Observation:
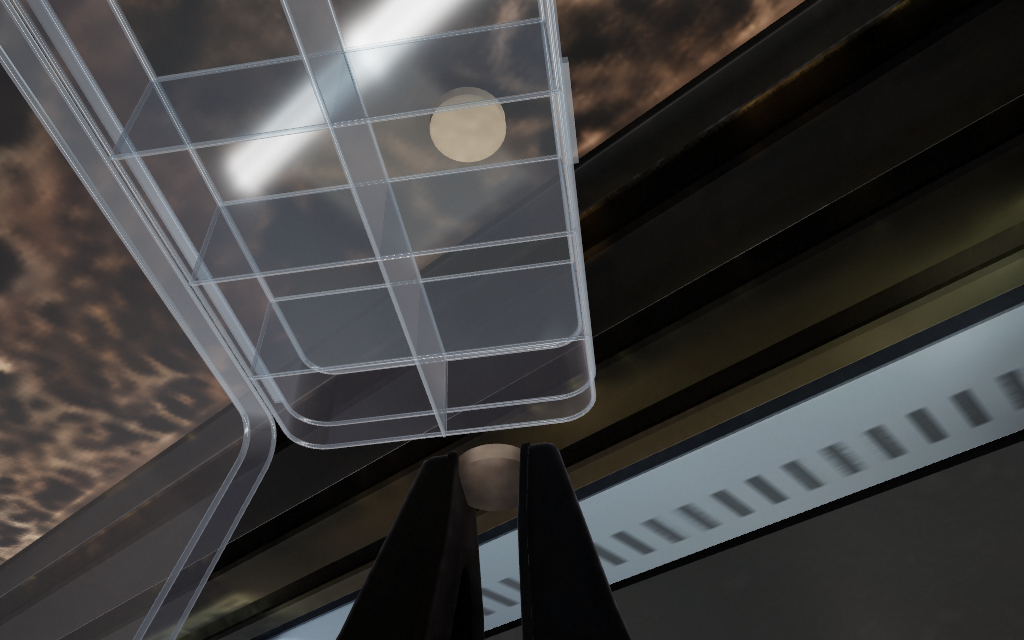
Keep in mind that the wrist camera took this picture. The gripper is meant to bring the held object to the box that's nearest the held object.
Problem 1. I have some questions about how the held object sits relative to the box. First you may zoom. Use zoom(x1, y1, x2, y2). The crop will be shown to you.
zoom(250, 210, 640, 600)
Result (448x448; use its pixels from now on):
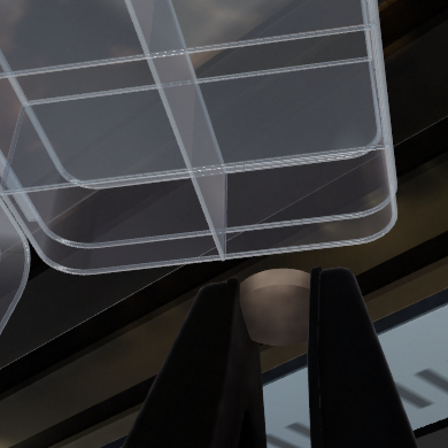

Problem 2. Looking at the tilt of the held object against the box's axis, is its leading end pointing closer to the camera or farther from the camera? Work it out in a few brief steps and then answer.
If it were straight, the held object would be seen about 58° from end-on
It's seen about 51° from end-on
Its tail end leans 58 - 51 = 7° closer to the camera, so its leading end points farther from the camera
So: farther

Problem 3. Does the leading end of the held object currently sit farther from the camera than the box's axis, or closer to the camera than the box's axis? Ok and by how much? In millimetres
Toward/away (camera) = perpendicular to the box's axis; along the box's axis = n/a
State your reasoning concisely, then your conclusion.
Leading end at [281, 291], box at [274, 104]
Gap along the axis ≈ 30.6 mm
Pushed straight in, it lands at [276, 111]
Its miss has a component of 7.3 px farther from the camera
Scale that way ≈ 4.71 px/mm
Offset = 7.3 / 4.71 = 1.5 mm
So: farther, 1.5 mm

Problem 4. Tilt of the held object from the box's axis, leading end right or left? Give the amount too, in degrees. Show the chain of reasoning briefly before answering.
Leading end at [281, 291]
10 mm back along its center line: [283, 360]
If it were straight, that would be at [283, 365]
The difference has a component of 0.5 px left
At about 8.61 px/mm, that's 0.5 / 8.61 = 0.1 mm
Its tail end leans asin(0.1 / 10) = 1° that way, so its leading end points right
So: right, 1 deg

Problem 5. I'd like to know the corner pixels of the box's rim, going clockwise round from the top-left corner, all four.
[151, 58], [370, 28], [384, 144], [192, 168]

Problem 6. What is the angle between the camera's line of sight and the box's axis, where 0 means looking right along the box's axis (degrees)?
47 deg

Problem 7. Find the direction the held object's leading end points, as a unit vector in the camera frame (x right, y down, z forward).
[-0.03, -0.66, 0.75]
